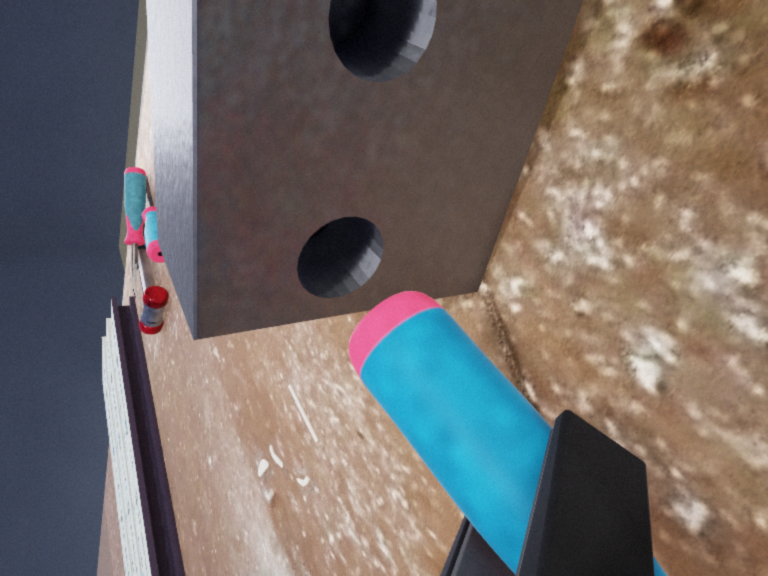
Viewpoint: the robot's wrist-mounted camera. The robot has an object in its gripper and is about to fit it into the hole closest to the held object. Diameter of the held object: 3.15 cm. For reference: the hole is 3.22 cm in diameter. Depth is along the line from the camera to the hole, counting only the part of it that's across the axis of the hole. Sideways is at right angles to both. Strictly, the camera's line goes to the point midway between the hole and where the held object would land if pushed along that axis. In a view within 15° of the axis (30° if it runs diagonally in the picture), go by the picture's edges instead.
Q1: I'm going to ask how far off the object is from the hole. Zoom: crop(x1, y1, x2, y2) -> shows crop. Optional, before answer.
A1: crop(150, 150, 570, 570)
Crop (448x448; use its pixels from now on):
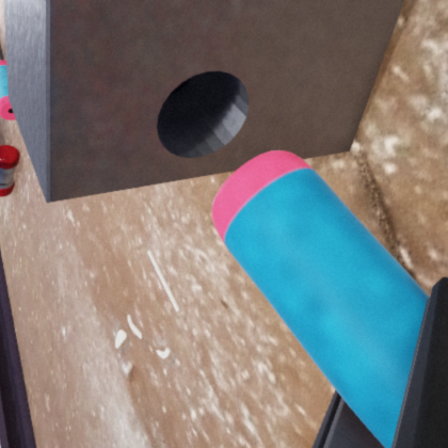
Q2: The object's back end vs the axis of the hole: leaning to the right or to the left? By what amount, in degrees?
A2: 0.8 degrees right
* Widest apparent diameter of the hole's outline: 101 px
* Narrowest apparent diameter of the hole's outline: 76 px
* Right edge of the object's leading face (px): (286, 151)
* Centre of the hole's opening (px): (204, 116)
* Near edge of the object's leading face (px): (235, 165)
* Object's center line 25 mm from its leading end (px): (305, 250)
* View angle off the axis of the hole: 41.9 degrees
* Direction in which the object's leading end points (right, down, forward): [-0.58, -0.67, 0.46]
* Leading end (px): (249, 182)
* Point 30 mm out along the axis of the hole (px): (250, 171)
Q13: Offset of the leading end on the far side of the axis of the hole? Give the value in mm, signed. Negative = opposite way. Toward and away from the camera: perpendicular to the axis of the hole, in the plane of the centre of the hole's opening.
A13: 1
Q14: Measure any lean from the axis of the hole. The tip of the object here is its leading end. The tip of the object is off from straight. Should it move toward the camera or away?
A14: away
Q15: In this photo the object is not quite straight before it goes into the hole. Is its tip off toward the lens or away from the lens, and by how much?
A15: Toward the lens, 15.1°
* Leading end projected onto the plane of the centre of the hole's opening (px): (200, 122)
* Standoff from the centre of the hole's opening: 32 mm
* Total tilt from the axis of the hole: 15.1 degrees
